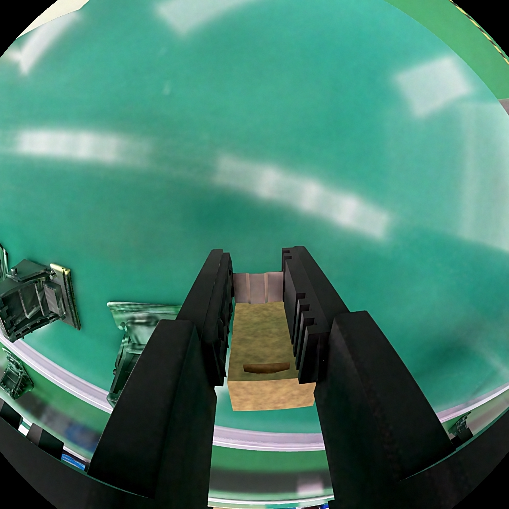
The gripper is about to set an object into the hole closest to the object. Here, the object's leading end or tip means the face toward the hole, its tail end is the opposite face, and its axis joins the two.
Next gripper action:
Swing the object's tail end 5° toward the viewer, pivoting on its leading end. Shift the object 1.9 mm to the right. Then guide it straight in.
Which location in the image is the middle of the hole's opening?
(266, 368)
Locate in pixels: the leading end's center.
(260, 301)
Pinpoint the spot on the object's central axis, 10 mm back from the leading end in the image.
(259, 272)
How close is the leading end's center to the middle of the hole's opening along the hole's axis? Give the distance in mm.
33.1 mm
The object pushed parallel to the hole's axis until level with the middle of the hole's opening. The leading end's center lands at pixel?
(262, 369)
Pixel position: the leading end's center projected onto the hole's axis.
(266, 301)
